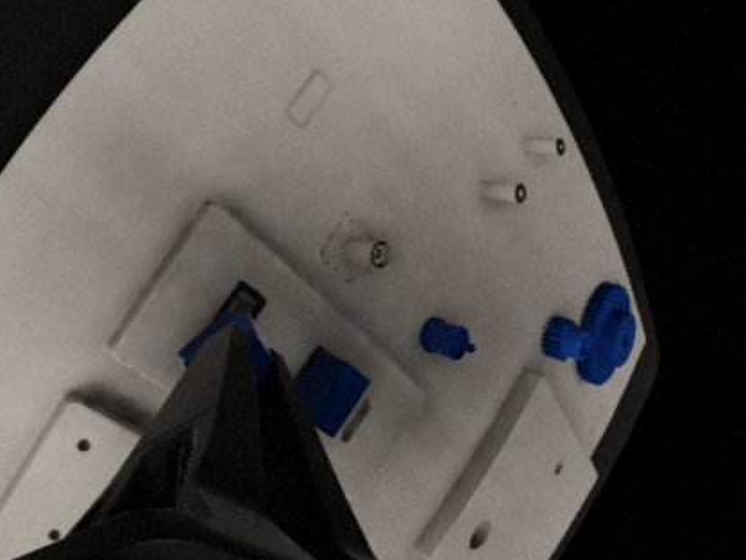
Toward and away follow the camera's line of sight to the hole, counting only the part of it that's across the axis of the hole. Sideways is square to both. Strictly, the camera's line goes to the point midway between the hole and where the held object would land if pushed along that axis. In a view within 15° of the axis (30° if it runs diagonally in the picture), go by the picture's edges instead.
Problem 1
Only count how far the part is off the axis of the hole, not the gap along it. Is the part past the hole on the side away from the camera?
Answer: No
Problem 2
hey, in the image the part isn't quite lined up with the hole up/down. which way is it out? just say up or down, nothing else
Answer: down
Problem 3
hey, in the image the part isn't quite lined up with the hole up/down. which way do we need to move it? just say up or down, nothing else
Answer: up
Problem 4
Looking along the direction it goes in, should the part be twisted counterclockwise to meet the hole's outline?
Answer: Yes.
